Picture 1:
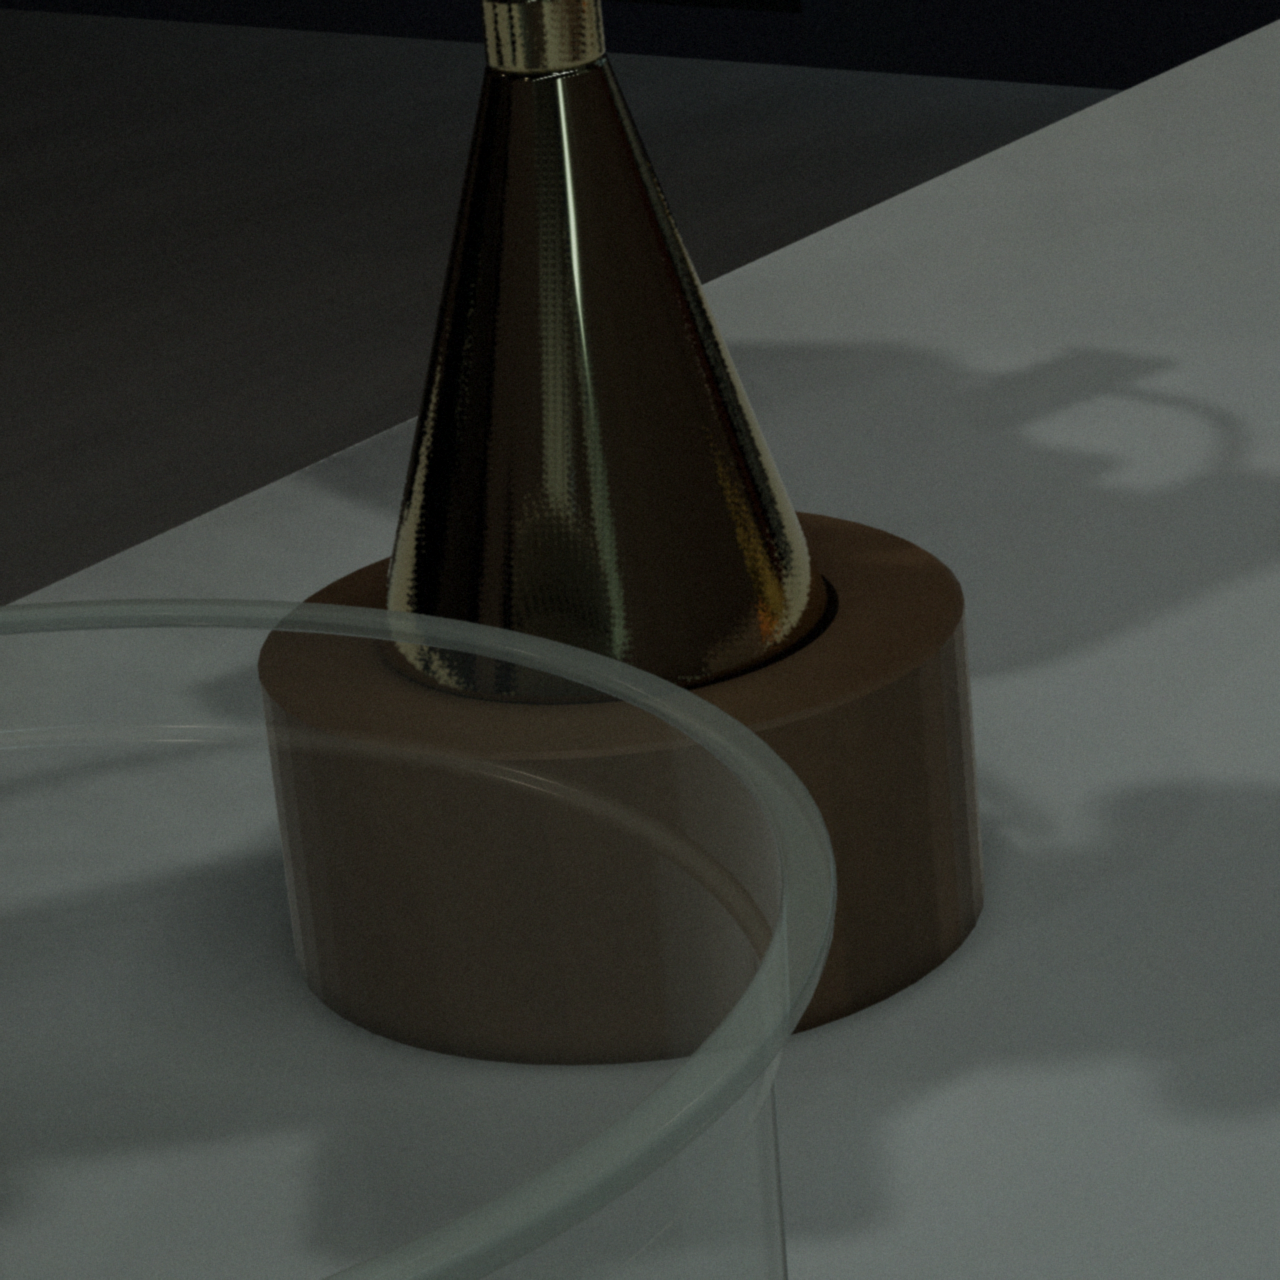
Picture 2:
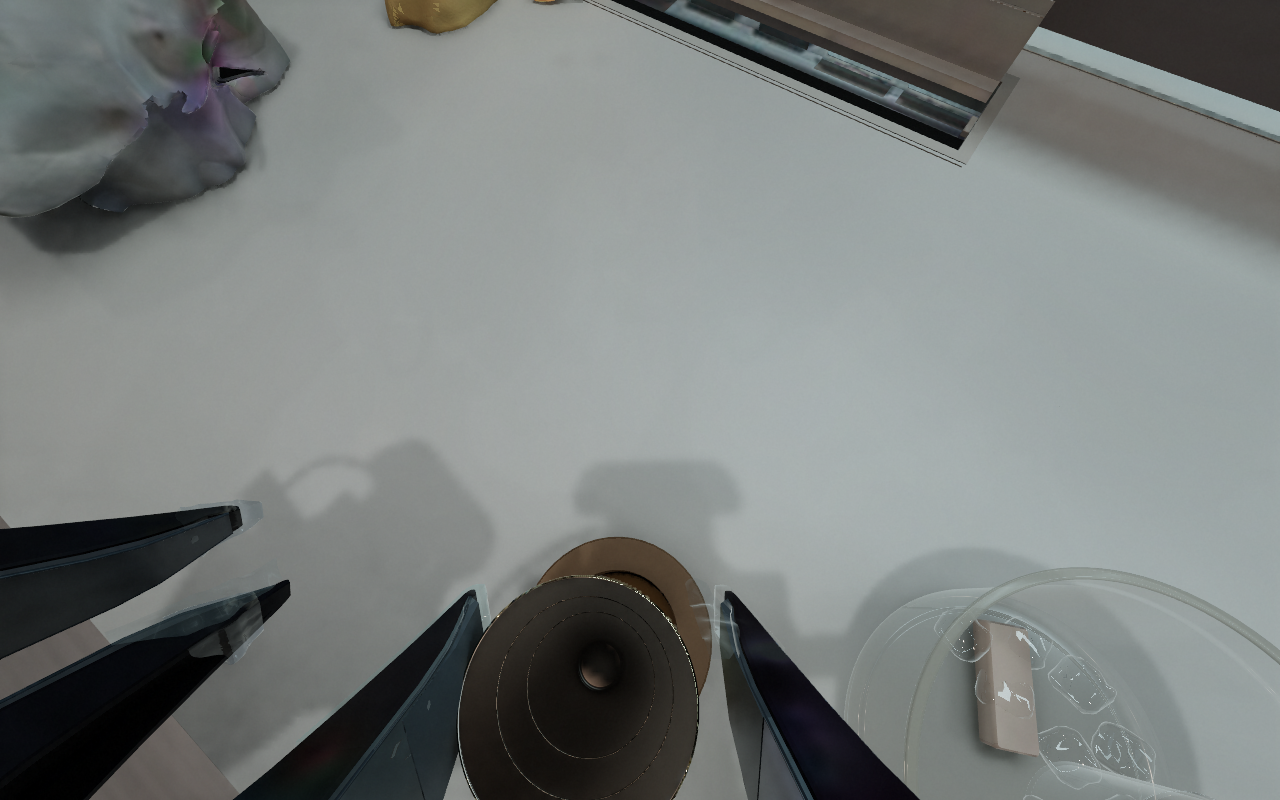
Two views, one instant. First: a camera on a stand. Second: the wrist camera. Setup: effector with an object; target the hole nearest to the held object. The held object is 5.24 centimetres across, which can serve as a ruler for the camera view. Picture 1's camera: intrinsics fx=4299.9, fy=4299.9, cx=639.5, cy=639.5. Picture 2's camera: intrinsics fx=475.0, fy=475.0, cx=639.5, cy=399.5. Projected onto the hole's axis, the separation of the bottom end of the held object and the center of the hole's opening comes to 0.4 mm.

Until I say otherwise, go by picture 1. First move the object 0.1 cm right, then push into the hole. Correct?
Yes. It's already straight, so go ahead.
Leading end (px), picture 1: [602, 618]
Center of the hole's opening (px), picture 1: [609, 619]
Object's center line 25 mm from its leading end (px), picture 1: [581, 412]
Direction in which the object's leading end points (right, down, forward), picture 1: [0.09, 0.93, 0.36]
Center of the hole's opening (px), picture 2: [615, 636]
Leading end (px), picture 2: [616, 638]
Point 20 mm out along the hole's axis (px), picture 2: [612, 641]
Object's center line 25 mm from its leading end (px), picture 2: [612, 644]
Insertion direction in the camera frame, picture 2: [0.02, 0.37, 0.93]
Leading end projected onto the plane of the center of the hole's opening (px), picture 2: [616, 638]
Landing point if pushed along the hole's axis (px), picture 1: [602, 621]

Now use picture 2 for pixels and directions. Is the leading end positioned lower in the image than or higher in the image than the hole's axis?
Lower

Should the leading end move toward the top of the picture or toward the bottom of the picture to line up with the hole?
Up
